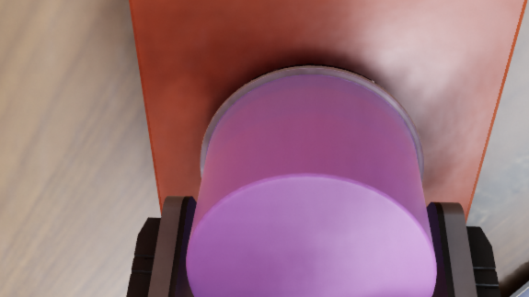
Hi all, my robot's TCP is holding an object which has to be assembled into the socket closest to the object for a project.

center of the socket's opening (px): (308, 165)
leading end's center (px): (309, 171)
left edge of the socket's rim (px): (206, 164)
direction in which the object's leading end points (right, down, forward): [0.10, -0.47, 0.88]
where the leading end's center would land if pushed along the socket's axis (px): (309, 155)
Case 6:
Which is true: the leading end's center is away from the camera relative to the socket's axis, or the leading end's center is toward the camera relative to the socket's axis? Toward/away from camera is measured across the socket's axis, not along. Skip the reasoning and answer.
toward
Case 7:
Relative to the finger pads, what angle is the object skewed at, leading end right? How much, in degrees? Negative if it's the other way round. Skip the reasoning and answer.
1
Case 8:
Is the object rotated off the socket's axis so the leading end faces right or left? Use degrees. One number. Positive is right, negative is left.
0
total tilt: 1 deg
